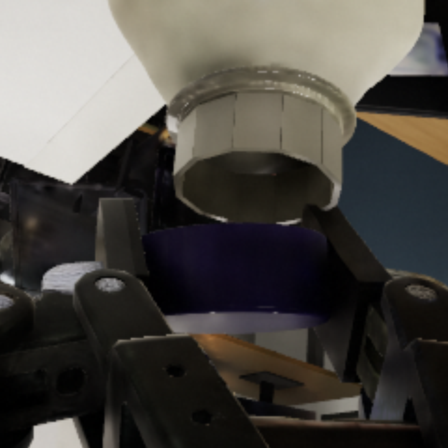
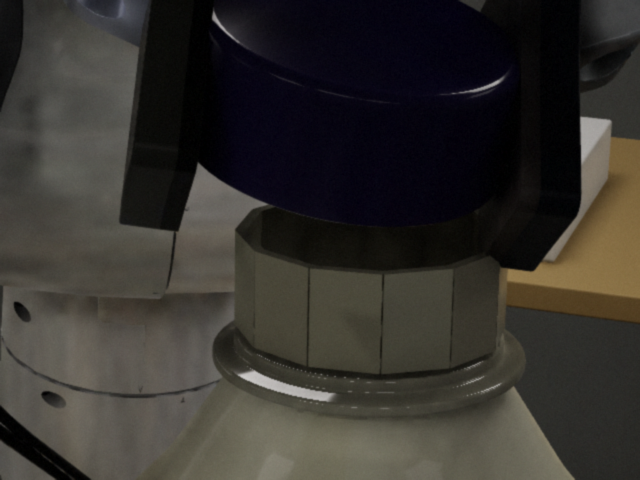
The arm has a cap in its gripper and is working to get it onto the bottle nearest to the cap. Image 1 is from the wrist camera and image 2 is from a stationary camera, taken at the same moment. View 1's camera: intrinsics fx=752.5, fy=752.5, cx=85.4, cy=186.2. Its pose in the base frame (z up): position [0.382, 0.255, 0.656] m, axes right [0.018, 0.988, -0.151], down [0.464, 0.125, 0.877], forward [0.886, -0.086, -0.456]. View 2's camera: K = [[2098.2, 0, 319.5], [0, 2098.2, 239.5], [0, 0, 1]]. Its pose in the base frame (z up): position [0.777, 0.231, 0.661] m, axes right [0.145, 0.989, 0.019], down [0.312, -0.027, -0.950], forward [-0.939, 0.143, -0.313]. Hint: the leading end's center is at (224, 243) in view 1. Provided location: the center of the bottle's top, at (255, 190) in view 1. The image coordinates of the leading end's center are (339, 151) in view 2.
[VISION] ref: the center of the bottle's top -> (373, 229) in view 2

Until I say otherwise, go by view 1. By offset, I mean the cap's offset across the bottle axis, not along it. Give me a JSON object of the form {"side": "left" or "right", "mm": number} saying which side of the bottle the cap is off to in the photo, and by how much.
{"side": "left", "mm": 5.6}

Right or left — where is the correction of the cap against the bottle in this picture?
Right

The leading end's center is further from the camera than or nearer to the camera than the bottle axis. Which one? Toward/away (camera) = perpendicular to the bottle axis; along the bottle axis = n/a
further

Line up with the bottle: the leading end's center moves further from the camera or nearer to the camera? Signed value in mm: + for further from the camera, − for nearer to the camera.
-2.8

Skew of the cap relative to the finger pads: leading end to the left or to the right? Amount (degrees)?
0°

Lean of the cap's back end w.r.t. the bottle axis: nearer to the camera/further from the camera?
further

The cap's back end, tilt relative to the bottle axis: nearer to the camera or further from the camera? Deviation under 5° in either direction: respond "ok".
further
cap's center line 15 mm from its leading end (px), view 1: (227, 315)
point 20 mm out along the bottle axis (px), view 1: (250, 278)
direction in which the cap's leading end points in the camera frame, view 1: [0.02, -0.96, 0.29]
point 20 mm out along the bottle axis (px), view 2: (377, 78)
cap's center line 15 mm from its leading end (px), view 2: (360, 42)
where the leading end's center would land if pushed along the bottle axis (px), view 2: (337, 238)
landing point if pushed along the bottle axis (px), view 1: (228, 194)
